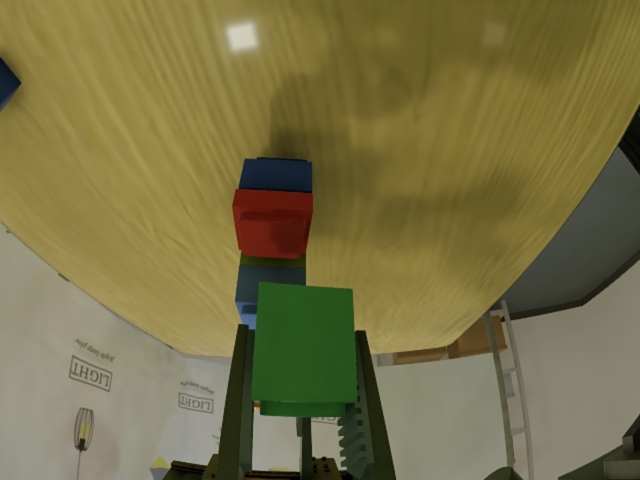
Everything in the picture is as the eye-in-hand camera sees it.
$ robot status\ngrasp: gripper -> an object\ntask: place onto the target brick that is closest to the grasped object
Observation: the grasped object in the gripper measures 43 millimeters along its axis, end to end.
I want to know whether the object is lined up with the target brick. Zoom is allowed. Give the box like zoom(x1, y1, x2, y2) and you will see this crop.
zoom(150, 150, 480, 480)
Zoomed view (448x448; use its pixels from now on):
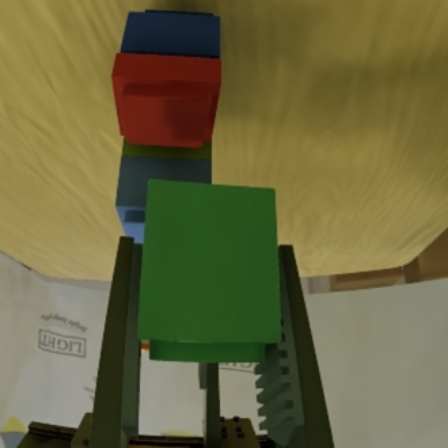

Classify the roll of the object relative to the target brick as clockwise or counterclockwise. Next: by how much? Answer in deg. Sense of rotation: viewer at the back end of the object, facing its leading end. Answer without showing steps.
3 degrees clockwise

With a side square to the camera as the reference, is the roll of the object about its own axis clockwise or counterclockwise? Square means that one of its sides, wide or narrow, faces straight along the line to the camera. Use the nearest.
Clockwise

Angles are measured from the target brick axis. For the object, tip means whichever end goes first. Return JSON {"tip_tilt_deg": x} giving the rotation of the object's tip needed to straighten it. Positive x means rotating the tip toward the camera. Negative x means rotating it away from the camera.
{"tip_tilt_deg": -2}

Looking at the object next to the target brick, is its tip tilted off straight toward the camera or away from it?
Its tip is tilted off toward the camera.

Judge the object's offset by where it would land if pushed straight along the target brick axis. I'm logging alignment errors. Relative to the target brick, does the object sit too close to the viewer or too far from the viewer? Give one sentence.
It sits too far from the viewer.

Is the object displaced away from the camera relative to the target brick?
Yes

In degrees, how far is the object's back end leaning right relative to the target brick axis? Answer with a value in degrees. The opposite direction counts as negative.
-1

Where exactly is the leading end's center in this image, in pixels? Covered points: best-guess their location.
(205, 206)

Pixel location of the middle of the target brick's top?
(164, 124)

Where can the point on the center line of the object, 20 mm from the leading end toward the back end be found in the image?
(203, 275)

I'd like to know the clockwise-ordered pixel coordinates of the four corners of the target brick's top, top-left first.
(117, 95), (212, 100), (204, 149), (125, 144)

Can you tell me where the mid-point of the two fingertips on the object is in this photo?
(203, 267)

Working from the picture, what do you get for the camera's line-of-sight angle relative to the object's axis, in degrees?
69

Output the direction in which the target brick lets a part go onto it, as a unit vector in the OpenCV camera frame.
[-0.01, -0.83, 0.56]

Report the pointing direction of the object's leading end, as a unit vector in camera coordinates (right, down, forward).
[0.00, -0.84, 0.54]

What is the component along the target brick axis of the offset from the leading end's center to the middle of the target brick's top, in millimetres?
26.1

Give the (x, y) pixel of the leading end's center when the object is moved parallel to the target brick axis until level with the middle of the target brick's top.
(206, 129)
